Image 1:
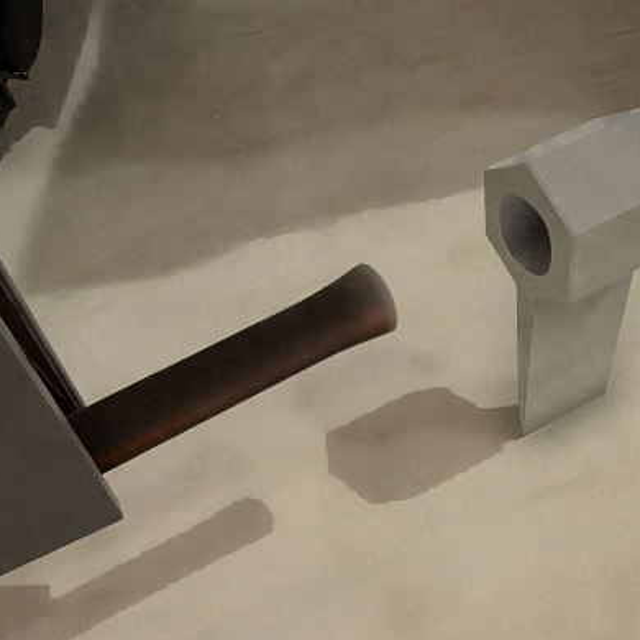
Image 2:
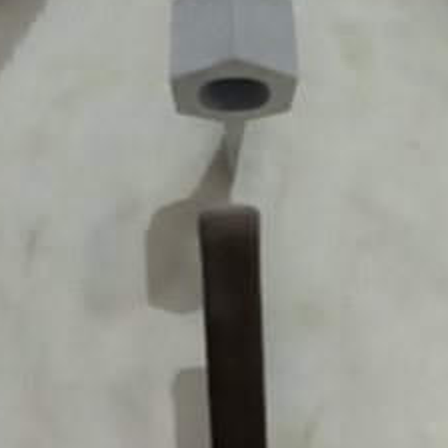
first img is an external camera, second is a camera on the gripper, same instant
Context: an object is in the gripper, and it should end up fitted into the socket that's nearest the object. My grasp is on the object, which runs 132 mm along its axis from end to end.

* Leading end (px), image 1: [383, 294]
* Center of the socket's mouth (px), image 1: [524, 235]
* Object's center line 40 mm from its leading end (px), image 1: [152, 410]
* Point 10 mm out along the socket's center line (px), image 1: [471, 260]
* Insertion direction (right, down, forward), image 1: [0.88, -0.44, 0.16]
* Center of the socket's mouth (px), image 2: [234, 95]
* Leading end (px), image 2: [228, 209]
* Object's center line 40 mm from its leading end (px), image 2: [238, 425]
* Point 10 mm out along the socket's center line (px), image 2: [235, 137]
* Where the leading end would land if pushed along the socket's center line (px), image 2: [225, 95]
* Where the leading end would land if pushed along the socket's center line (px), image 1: [518, 230]
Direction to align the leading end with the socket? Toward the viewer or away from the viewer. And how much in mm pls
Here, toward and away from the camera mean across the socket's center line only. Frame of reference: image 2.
Away, 0.1 mm
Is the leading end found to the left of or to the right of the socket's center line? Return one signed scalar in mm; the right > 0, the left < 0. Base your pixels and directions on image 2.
-1.6
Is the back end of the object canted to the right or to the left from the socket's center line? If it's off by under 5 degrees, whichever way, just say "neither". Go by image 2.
neither
